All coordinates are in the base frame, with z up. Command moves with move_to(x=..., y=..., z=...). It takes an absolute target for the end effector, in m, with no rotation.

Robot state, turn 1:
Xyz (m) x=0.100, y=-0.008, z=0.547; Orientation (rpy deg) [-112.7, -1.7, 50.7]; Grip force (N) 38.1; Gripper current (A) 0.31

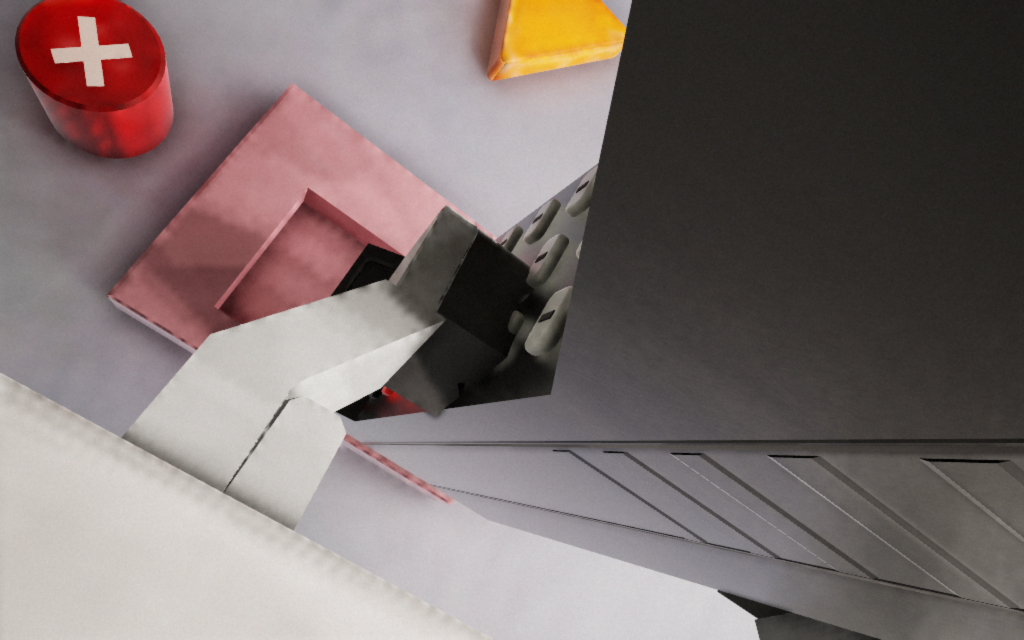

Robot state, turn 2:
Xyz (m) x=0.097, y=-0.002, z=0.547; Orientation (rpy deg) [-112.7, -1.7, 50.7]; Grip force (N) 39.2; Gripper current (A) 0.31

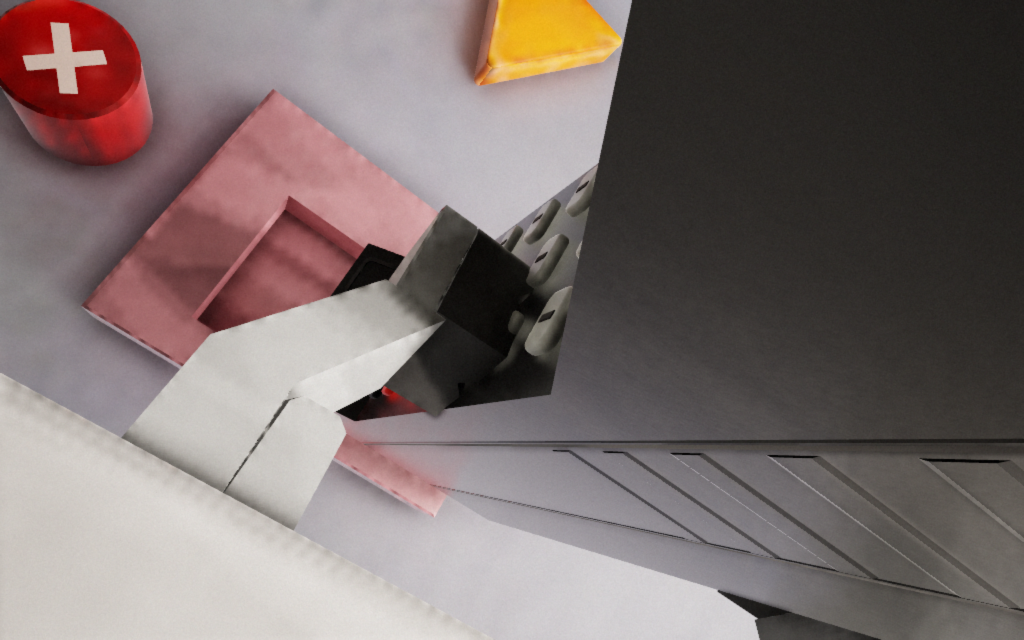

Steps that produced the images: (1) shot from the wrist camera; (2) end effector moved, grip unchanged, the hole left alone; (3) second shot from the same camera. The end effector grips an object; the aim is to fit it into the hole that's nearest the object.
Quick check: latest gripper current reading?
0.31 A
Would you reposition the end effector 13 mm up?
move_to(x=0.097, y=-0.002, z=0.560)
